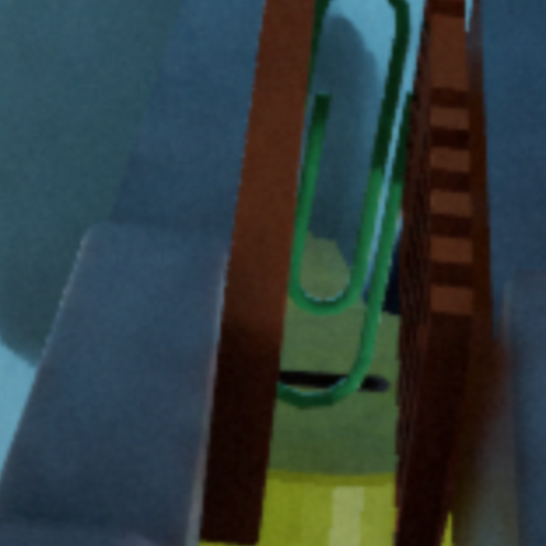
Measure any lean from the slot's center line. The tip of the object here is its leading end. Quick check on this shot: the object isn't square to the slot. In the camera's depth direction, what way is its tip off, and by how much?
Toward the camera, 3°
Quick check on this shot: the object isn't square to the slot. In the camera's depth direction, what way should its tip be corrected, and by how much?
Away from the camera, 3°
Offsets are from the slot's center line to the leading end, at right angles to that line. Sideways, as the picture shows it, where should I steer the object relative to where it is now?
Further right
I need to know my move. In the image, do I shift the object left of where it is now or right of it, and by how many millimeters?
Right of it, 1 mm
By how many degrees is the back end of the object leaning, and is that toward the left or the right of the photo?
5°, toward the right.
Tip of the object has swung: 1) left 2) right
1
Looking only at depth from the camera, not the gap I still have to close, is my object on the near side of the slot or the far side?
It's on the near side.
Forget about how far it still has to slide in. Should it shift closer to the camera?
No
